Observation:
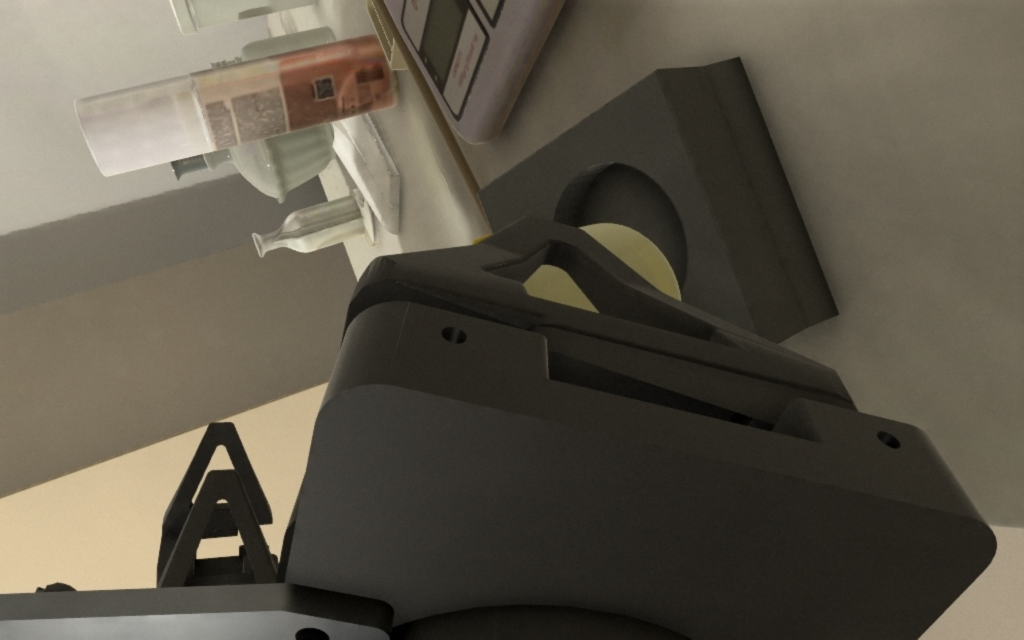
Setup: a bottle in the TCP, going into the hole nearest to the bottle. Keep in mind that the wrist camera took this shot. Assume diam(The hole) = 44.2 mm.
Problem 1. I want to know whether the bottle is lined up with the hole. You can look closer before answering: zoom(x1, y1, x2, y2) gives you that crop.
zoom(330, 110, 750, 530)
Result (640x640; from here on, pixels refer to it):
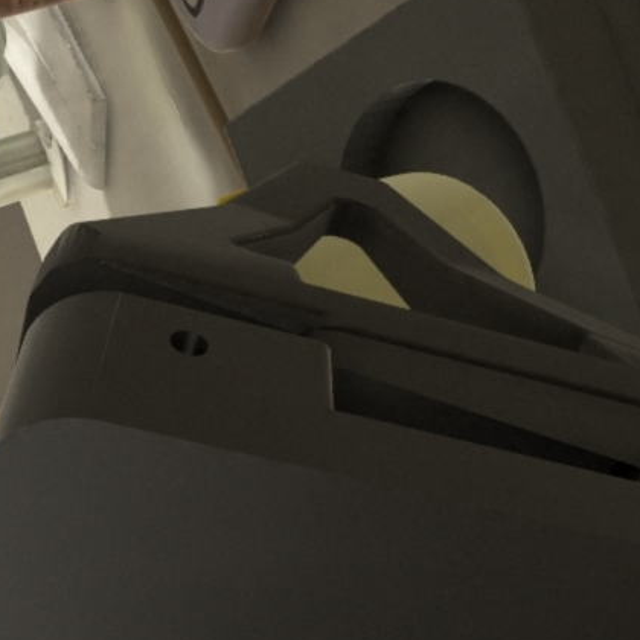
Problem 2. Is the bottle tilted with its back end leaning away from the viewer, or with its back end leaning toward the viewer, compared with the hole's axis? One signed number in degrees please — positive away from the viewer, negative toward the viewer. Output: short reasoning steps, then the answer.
Leading end at [436, 289]
10 mm back along its center line: [400, 302]
If it were straight, that would be at [397, 303]
The difference has a component of 3.2 px toward the viewer
At about 4.54 px/mm, that's 3.2 / 4.54 = 0.7 mm
Its back end leans asin(0.7 / 10) = 4° that way, so its leading end points away from the viewer
Final answer: -4
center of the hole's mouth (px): [433, 211]
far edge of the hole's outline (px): [346, 243]
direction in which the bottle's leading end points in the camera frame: [0.67, -0.23, 0.70]
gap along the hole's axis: 6.0 mm
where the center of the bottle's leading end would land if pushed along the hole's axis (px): [458, 281]
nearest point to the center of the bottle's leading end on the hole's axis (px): [411, 218]
